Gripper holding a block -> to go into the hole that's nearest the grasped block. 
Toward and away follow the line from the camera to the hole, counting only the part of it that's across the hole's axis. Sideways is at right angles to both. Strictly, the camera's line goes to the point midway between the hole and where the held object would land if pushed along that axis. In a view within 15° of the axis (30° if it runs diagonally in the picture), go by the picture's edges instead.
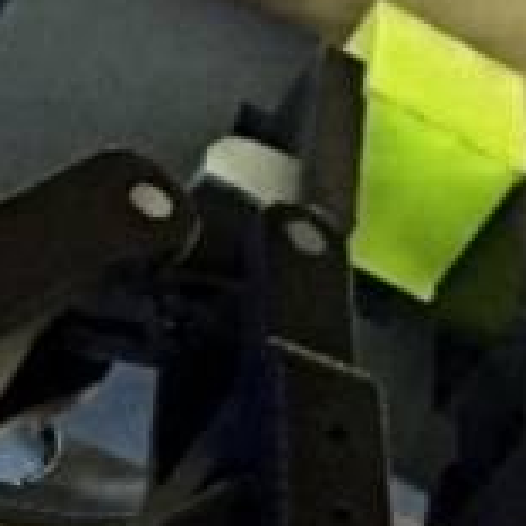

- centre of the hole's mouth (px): (311, 209)
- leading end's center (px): (356, 211)
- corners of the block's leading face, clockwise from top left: (291, 124), (431, 199), (428, 305), (271, 224)
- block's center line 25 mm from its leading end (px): (446, 88)
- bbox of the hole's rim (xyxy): [199, 100, 409, 328]
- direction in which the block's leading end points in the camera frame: [-0.49, 0.76, 0.43]
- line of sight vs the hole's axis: 48°
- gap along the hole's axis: 5.3 mm
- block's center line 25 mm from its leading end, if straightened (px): (442, 102)
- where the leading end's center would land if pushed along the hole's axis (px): (340, 232)
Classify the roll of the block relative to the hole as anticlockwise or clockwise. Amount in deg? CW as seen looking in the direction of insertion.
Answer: 0°
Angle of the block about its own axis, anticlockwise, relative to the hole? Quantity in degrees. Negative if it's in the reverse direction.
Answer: 0
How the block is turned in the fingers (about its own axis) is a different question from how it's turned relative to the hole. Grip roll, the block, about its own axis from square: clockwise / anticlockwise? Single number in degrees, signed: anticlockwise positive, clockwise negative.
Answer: -2
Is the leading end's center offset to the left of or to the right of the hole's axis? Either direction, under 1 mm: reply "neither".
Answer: right
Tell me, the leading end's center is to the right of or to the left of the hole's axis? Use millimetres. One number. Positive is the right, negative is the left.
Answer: 5.5
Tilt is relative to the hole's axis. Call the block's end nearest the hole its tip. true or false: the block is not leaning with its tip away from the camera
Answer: true
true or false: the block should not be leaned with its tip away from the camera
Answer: false
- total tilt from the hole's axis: 9°
